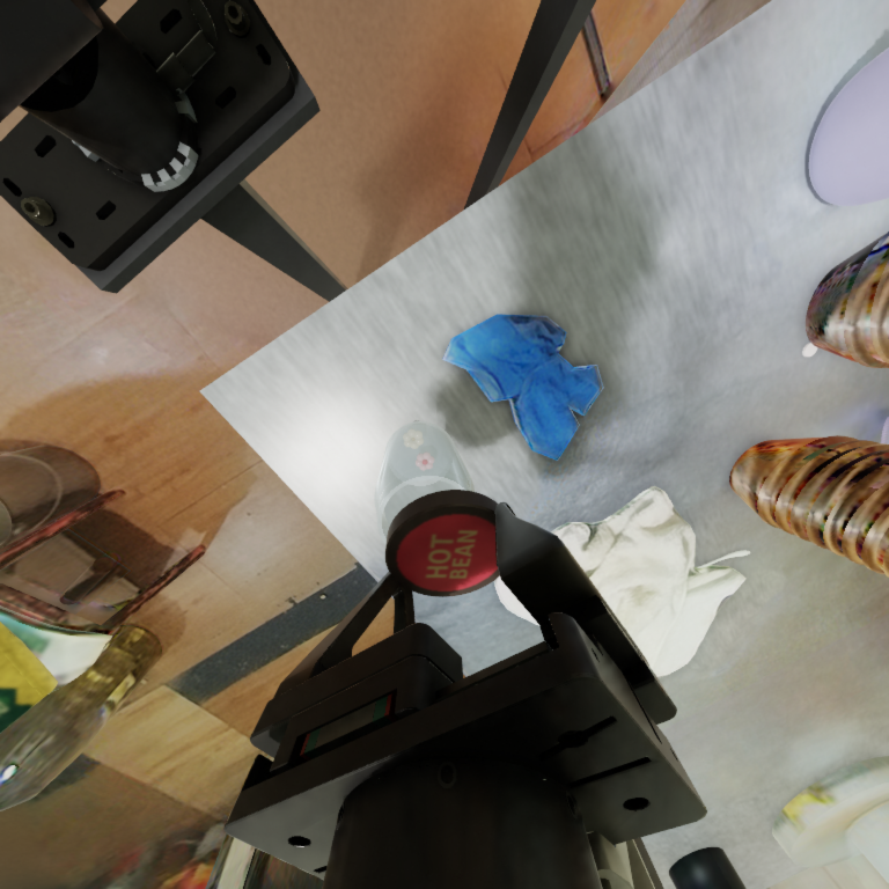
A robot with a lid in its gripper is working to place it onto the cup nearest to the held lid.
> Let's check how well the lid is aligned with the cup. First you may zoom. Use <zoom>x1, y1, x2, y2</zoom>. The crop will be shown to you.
<zoom>310, 440, 540, 670</zoom>
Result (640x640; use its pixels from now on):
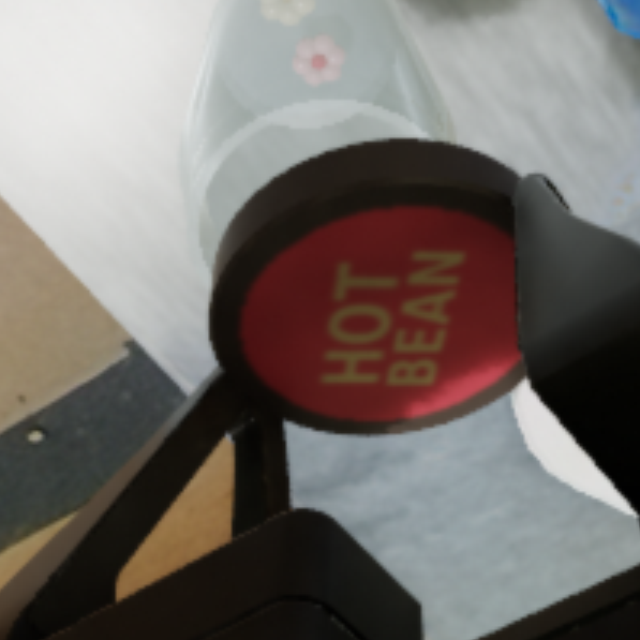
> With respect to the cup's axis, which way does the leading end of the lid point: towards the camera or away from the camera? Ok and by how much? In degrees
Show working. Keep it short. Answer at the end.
If it were straight, the lid would be seen about 37° from end-on
It's seen about 47° from end-on
Its back end leans 47 - 37 = 10° away from the camera, so its leading end points towards the camera
=> Towards, 10°
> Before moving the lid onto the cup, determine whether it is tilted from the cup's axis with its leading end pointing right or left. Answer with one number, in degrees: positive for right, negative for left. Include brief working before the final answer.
Leading end at [387, 277]
10 mm back along its center line: [393, 316]
If it were straight, that would be at [394, 308]
The difference has a component of 1.7 px left
At about 5.11 px/mm, that's 1.7 / 5.11 = 0.3 mm
Its back end leans asin(0.3 / 10) = 2° that way, so its leading end points right
=> 2
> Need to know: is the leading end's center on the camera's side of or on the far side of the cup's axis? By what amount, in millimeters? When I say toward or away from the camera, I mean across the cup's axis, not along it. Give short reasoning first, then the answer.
Leading end at [387, 277], cup at [327, 226]
Gap along the axis ≈ 11.3 mm
Pushed straight on, it lands at [380, 245]
Its miss has a component of 28.3 px away from the camera
Scale that way ≈ 3.92 px/mm
Offset = 28.3 / 3.92 = 7.2 mm
=> Far side, 7.2 mm
